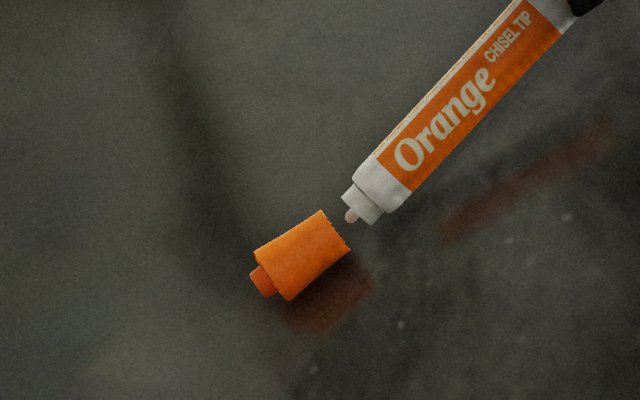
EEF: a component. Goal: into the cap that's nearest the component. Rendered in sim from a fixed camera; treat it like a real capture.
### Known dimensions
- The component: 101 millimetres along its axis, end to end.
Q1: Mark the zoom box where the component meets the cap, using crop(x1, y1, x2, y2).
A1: crop(300, 120, 490, 310)
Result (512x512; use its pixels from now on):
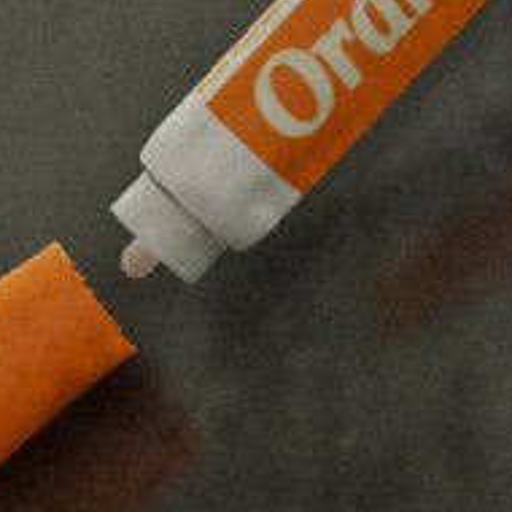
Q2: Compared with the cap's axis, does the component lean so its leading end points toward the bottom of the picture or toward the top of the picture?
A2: Down
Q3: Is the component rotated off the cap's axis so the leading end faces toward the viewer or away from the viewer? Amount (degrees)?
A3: Away, 5°
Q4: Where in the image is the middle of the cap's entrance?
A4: (95,296)
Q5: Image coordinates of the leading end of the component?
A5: (126,273)
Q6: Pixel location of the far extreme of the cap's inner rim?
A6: (96,295)
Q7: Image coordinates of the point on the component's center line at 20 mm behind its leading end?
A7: (250,140)
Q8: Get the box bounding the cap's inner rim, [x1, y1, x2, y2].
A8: [59, 247, 131, 345]
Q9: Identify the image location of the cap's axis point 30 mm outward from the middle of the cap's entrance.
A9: (315,136)
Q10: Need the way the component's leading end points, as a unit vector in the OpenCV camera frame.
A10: [-0.68, 0.73, 0.09]
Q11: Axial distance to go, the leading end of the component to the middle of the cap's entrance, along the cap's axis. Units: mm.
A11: 4.2 mm
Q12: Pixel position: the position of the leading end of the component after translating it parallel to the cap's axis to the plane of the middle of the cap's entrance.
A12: (95,295)
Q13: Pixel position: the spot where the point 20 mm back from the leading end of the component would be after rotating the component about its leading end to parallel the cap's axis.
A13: (272,166)
